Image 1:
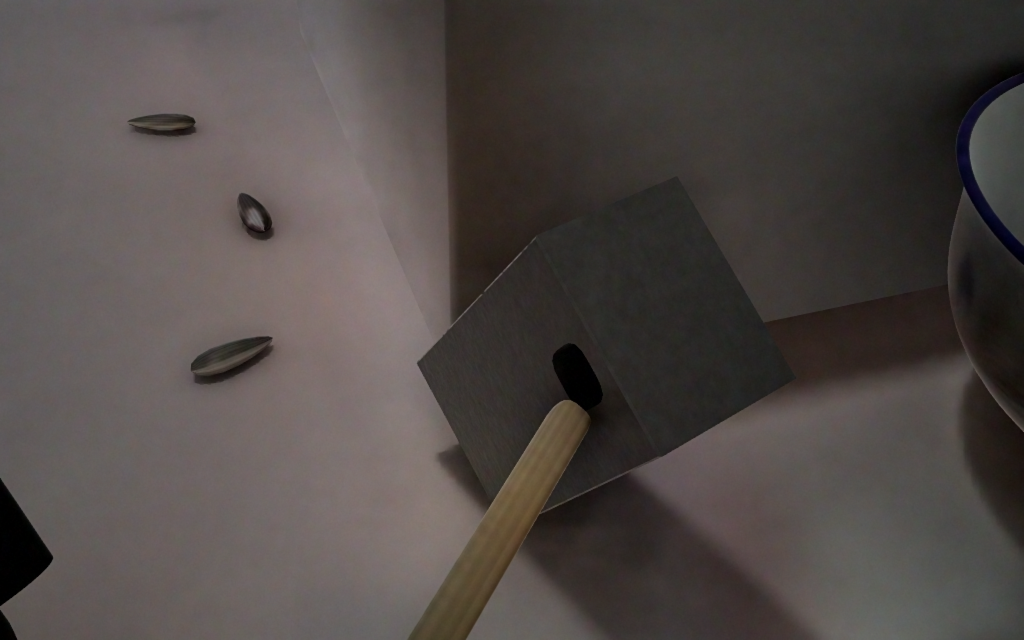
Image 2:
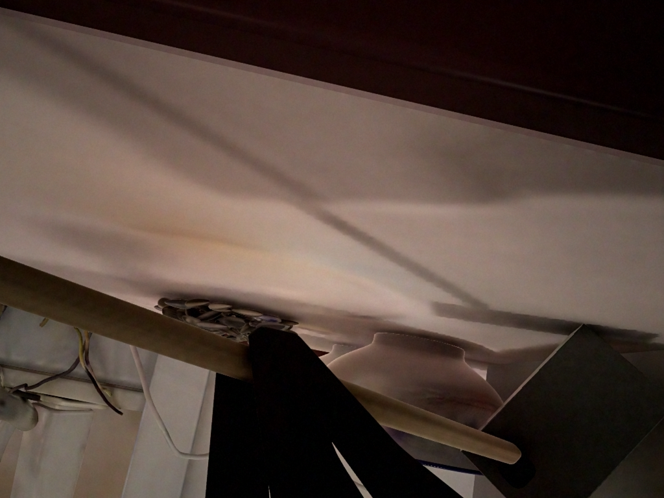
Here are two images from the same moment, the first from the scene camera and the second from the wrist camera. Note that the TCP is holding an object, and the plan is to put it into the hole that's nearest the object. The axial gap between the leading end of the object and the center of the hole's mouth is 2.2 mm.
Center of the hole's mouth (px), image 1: x=576, y=377
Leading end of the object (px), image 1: x=573, y=411
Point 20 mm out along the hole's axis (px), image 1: x=484, y=424
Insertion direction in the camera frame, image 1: [0.80, -0.37, 0.48]
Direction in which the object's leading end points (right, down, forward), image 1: [0.44, -0.62, 0.65]
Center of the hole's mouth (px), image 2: x=517, y=469
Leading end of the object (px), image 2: x=512, y=454
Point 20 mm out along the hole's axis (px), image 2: x=522, y=473
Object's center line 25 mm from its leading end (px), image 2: x=485, y=444
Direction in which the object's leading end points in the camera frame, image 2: [0.60, 0.38, 0.70]
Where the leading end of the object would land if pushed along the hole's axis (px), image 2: x=512, y=453
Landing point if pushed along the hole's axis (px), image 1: x=583, y=406
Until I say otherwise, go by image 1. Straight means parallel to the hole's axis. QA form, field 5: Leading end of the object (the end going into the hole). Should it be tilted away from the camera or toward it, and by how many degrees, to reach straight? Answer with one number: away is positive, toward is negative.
-13.9°
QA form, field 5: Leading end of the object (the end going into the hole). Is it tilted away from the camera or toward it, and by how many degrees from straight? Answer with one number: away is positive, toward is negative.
13.9°
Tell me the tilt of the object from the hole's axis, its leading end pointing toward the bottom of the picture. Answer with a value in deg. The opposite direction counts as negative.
-23.6
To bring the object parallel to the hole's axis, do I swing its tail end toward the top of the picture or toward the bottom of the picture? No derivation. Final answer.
Up
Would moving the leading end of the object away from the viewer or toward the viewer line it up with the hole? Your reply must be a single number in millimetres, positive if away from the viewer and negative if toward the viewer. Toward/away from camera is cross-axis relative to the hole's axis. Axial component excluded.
-2.6
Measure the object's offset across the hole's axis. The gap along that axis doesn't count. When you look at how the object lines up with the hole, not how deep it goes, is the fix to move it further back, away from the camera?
No
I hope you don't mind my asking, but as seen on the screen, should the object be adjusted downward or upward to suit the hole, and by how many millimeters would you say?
Upward, 5.1 mm
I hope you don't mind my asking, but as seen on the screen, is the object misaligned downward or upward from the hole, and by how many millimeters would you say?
Downward, 5.1 mm
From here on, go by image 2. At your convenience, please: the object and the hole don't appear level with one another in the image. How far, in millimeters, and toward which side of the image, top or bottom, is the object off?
Toward the top, 5.6 mm
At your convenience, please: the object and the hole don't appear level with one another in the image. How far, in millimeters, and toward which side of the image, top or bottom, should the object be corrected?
Toward the bottom, 5.6 mm
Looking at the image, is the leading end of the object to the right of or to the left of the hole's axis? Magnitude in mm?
1.3 mm left
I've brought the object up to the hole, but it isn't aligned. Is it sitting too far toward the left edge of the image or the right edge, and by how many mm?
The left edge, 1.3 mm
